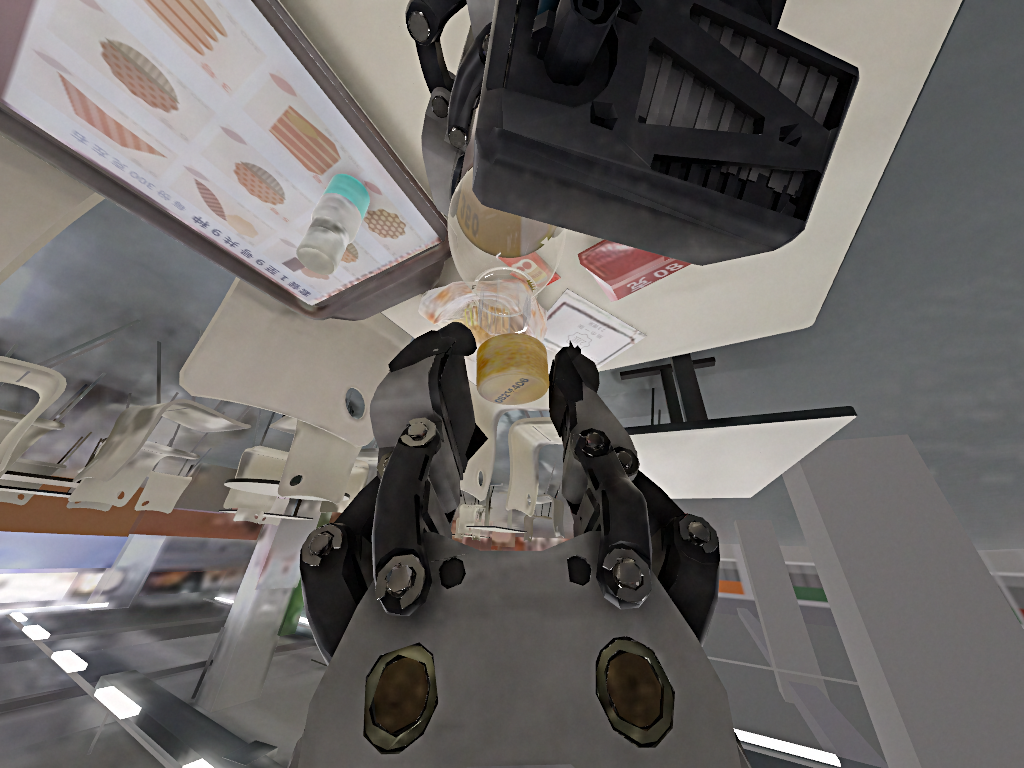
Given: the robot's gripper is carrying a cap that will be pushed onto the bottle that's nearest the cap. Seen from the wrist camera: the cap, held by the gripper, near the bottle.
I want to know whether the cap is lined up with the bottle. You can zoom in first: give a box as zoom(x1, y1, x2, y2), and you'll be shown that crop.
zoom(420, 260, 570, 410)
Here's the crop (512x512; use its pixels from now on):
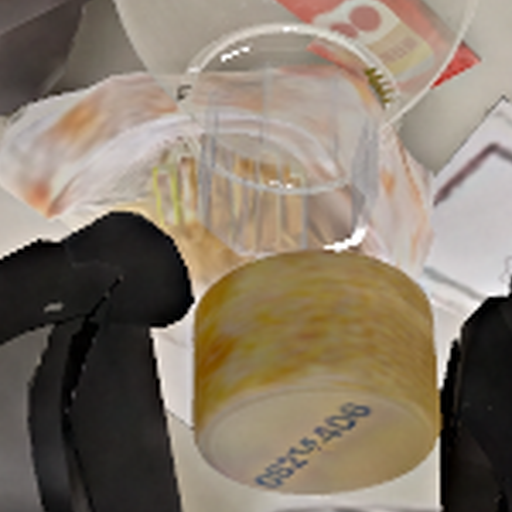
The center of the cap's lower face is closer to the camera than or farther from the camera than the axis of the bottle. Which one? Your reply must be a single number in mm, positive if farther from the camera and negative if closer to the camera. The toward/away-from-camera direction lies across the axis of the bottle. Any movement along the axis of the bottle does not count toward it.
+2
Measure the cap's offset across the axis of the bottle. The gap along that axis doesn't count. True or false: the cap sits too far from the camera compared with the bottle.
True
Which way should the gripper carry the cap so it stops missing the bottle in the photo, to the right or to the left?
It should carry it to the left.
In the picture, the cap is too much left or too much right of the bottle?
Too much right
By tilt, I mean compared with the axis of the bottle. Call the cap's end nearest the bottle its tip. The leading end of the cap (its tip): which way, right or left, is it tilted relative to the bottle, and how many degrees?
Left, 3°
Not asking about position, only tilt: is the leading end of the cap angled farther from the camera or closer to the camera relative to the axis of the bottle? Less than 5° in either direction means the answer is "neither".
neither
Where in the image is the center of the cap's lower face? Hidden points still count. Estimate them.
(313, 323)
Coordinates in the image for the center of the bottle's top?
(285, 207)
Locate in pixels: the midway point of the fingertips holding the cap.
(314, 346)
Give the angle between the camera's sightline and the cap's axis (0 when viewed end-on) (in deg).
55°
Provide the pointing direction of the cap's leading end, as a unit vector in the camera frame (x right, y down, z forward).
[-0.03, -0.87, 0.49]
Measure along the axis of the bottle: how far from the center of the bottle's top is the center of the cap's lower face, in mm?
16 mm
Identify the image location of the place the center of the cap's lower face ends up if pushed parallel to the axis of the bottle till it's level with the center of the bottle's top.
(316, 220)
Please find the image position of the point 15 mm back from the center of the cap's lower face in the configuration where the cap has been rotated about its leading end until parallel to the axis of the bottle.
(309, 430)
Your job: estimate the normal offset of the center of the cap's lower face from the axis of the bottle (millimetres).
5 mm
